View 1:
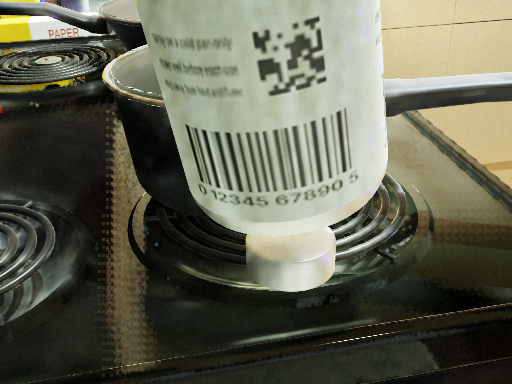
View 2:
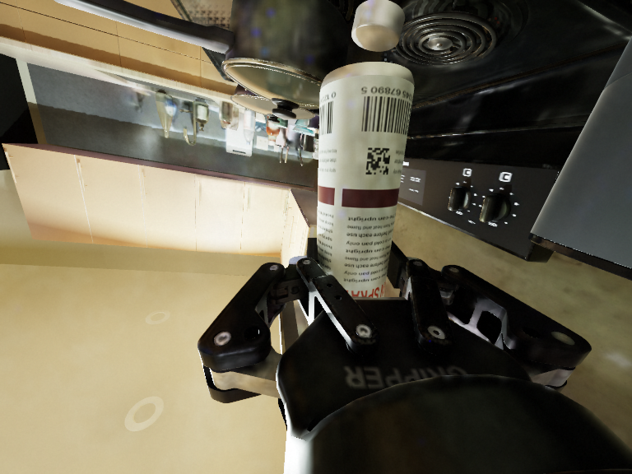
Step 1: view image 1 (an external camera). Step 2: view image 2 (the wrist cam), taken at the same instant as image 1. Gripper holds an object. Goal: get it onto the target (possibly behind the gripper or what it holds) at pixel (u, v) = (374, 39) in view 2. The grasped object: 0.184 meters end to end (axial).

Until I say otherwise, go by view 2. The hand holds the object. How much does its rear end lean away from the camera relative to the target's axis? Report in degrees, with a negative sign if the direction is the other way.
-1
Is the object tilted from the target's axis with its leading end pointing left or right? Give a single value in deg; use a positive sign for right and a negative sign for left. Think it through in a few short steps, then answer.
Leading end at (366, 81)
50 mm back along its center line: (358, 171)
If it were straight, that would be at (345, 170)
The difference has a component of 13.0 px right
At about 1.52 px/mm, that's 13.0 / 1.52 = 8.6 mm
Its rear end leans asin(8.6 / 50) = 10° that way, so its leading end points left
=> -10
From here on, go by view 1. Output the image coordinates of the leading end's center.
(288, 178)
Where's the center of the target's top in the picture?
(290, 236)
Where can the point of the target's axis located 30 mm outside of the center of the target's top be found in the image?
(290, 140)
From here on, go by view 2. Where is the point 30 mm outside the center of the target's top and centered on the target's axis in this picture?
(360, 102)
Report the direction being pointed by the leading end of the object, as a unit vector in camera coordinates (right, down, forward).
[0.02, -0.94, -0.33]
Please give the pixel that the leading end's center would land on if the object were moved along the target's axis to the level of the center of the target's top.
(375, 40)
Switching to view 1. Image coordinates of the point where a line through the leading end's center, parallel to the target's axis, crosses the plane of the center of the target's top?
(289, 237)
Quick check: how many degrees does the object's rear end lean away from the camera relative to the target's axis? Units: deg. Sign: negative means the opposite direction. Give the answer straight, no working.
-6
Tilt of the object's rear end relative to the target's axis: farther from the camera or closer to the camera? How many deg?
6° closer
